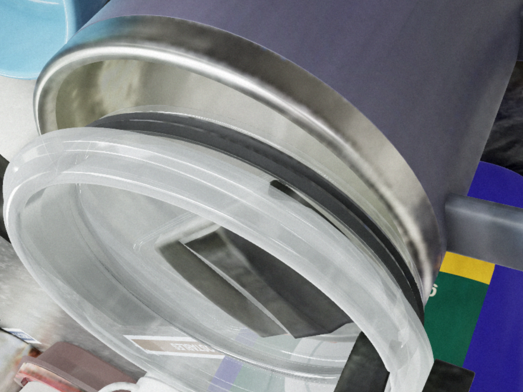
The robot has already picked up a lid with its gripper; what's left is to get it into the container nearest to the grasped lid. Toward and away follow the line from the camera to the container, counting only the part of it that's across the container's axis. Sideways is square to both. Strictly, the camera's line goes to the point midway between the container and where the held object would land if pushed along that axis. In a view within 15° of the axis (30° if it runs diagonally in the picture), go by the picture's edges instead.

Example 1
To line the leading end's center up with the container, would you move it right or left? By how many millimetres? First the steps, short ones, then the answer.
Leading end at x=245, y=256, container at x=224, y=228
Gap along the axis ≈ 3.3 mm
Pushed straight in, it lands at x=252, y=244
Its miss has a component of 32.4 px right
Scale that way ≈ 4.76 px/mm
Offset = 32.4 / 4.76 = 6.8 mm
Answer: Left, 6.8 mm

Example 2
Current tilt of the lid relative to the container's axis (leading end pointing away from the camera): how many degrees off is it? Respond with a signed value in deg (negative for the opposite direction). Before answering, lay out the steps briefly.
Leading end at x=245, y=256
10 mm back along its center line: x=222, y=294
If it were straight, that would be at x=222, y=295
The difference has a component of 1.1 px towards the camera
At about 1.86 px/mm, that's 1.1 / 1.86 = 0.6 mm
Its tail end leans asin(0.6 / 10) = 3° that way, so its leading end points away from the camera
Answer: 3
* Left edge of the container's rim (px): x=43, y=119
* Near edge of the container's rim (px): x=284, y=118
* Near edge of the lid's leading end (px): x=313, y=155
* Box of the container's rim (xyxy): [45, 61, 412, 337]
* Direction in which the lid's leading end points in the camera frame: [0.37, -0.74, 0.56]
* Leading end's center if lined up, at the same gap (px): x=216, y=240
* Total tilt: 3°
